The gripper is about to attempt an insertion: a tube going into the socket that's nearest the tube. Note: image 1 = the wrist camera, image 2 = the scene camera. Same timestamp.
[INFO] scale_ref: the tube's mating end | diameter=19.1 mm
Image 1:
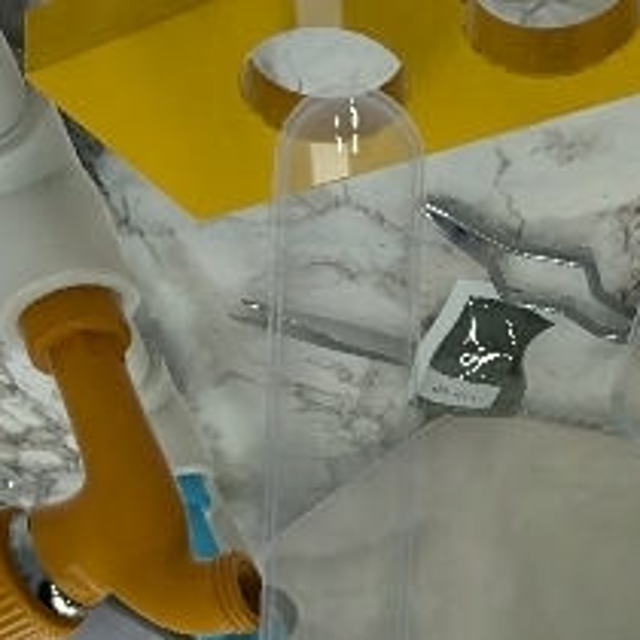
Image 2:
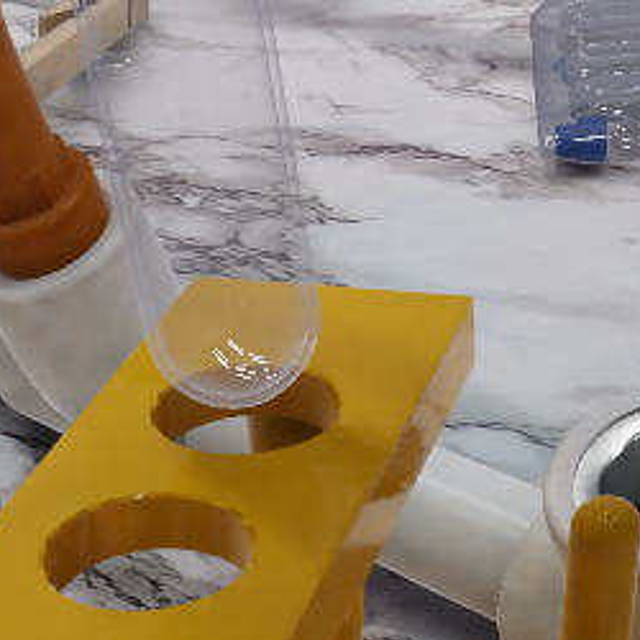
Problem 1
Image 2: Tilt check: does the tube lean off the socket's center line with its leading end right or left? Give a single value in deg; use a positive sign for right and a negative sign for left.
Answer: 7
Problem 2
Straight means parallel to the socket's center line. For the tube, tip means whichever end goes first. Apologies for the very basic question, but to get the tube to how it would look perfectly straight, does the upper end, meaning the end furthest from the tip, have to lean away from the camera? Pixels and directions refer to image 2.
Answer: No
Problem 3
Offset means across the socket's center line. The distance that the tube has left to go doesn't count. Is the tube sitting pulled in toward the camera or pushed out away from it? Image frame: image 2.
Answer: Pulled in toward the camera, 5.9 mm.
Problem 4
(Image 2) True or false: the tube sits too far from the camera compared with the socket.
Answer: False
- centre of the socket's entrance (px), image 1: [325, 89]
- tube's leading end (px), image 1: [352, 91]
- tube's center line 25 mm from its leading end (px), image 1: [346, 289]
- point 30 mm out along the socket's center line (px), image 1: [322, 300]
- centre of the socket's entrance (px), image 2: [246, 406]
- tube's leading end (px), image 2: [248, 403]
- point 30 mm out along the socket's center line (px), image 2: [230, 145]
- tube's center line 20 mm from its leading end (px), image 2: [213, 222]
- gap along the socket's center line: 0.34 cm
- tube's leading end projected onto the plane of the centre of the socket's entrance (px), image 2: [250, 430]
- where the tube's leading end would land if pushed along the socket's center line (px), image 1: [353, 67]
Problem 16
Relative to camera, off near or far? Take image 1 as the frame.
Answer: Near
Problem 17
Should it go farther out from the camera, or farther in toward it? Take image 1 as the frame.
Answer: Farther out from the camera, 4.6 mm.
